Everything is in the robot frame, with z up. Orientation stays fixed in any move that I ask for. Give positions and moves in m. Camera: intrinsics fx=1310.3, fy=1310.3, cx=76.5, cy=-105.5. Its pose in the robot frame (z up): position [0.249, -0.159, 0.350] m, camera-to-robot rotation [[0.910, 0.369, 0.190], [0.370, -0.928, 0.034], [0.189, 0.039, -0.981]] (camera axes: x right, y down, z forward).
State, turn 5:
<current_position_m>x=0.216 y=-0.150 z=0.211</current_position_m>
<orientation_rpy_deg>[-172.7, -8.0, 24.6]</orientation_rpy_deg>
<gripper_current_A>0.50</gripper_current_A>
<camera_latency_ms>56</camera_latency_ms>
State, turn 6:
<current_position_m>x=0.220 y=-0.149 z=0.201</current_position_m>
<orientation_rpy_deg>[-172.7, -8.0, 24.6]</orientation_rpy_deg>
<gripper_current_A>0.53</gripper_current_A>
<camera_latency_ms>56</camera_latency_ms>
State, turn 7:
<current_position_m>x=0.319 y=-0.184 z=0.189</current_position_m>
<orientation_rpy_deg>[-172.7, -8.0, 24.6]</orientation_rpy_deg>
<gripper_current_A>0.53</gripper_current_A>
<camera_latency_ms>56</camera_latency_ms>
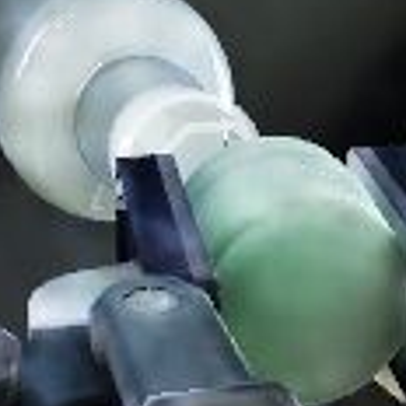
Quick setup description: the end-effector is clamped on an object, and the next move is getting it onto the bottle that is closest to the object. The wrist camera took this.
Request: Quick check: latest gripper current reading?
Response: 0.53 A
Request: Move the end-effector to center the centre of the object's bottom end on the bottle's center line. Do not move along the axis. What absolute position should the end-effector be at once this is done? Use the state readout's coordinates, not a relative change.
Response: x=0.323 y=-0.186 z=0.189
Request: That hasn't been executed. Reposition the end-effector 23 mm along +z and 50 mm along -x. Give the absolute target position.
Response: x=0.269 y=-0.184 z=0.212
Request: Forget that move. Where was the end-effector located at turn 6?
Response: x=0.220 y=-0.149 z=0.201
